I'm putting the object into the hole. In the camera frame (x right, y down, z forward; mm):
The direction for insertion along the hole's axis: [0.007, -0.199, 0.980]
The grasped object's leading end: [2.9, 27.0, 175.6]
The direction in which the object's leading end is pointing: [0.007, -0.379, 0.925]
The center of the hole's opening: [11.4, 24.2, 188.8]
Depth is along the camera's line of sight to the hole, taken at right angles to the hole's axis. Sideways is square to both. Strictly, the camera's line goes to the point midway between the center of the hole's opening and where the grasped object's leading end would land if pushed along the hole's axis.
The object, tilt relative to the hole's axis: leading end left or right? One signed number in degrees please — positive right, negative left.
+1

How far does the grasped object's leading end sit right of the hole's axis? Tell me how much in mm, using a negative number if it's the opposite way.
-8

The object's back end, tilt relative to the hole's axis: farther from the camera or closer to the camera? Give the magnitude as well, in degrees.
farther, 11 degrees
